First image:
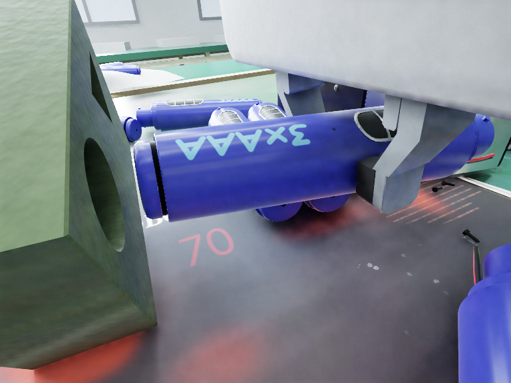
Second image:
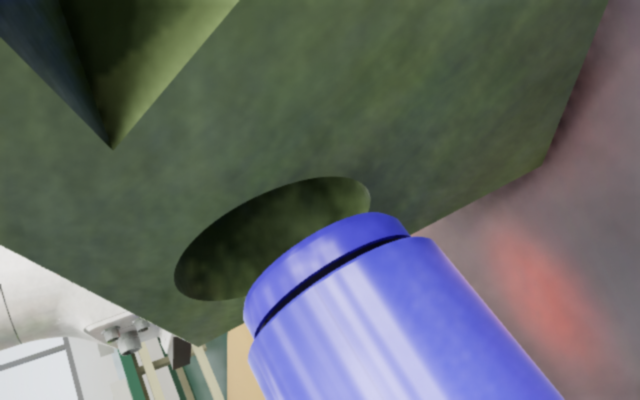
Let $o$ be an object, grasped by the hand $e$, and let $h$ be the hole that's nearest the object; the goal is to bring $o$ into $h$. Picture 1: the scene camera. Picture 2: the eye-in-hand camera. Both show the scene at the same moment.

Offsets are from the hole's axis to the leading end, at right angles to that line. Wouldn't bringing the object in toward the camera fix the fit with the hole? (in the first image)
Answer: Yes
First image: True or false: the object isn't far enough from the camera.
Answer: False
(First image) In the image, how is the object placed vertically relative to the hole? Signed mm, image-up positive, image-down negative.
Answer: +2.2 mm
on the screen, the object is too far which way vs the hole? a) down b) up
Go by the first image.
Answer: b
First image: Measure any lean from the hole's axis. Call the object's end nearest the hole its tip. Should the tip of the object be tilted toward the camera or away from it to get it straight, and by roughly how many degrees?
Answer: Away from the camera, 3.1°
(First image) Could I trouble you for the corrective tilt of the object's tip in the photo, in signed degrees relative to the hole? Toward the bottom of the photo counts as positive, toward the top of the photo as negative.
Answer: +4.0°
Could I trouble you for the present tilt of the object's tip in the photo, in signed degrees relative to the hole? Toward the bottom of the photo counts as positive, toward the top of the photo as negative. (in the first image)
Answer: -4.0°
